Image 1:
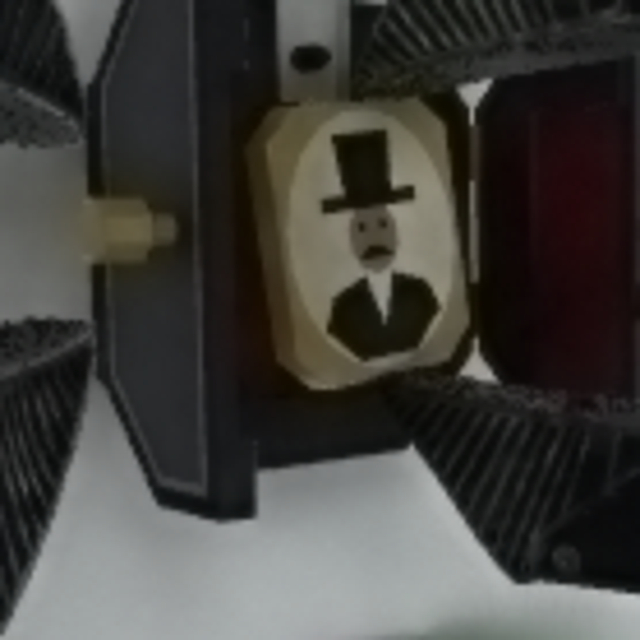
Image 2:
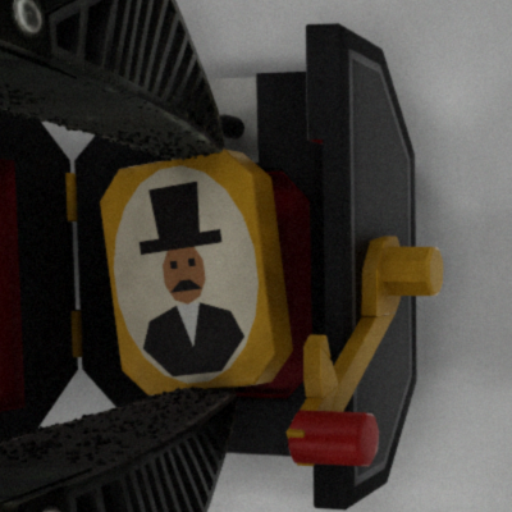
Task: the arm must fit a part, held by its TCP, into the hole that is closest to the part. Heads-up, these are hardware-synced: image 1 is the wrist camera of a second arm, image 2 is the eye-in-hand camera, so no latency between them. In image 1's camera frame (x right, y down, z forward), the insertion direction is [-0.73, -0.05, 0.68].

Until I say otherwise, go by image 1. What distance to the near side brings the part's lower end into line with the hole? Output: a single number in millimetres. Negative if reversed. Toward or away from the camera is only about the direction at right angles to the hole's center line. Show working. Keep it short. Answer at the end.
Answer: Image 1: leading end at [351, 240], hole at [321, 253]
Image 2: leading end at [206, 275], hole at [226, 285]
Let g be the gap along the axis, d the offset away from image 1's camera, and s the offset downward in image 1
s ≈ -2.4 mm
In image 1 it looks 5.3 mm out along the axis: 0.61 g + 0.79 d + 0.01 s = 5.3
In image 2 it looks 3.9 mm out along the axis: 0.53 g - 0.85 d + 0.05 s = 3.9
Solving: g = 8.2 mm, d = 0.4 mm
=> +0.4

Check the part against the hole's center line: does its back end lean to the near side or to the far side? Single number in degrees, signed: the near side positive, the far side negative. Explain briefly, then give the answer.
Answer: Leading end at [351, 240]
10 mm back along its center line: [384, 238]
If it were straight, that would be at [388, 239]
The difference has a component of 3.5 px to the near side
At about 4.44 px/mm, that's 3.5 / 4.44 = 0.8 mm
Its back end leans asin(0.8 / 10) = 5° that way, so its leading end points to the far side
=> +5

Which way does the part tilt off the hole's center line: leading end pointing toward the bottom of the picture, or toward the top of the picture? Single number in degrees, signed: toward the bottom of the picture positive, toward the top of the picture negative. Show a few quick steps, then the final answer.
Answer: Leading end at [351, 240]
10 mm back along its center line: [384, 238]
If it were straight, that would be at [388, 239]
The difference has a component of 1.0 px toward the top of the picture
At about 5.84 px/mm, that's 1.0 / 5.84 = 0.2 mm
Its back end leans asin(0.2 / 10) = 1° that way, so its leading end points toward the bottom of the picture
=> +1

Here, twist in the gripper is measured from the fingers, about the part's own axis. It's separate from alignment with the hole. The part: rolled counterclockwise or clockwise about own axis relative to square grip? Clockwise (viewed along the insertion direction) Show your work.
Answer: Across its leading end, its midline runs from [332, 103] to [370, 373]
Square in the fingers, that would run from [344, 102] to [358, 375]
So it's rolled about 6° counterclockwise
=> counterclockwise

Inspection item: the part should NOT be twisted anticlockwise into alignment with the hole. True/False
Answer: True

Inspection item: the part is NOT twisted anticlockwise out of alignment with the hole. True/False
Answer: False
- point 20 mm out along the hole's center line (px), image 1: [393, 253]
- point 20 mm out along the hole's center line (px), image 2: [170, 288]
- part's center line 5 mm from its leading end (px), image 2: [190, 275]
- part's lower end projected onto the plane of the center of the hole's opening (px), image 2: [227, 274]
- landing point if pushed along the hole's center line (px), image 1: [322, 240]
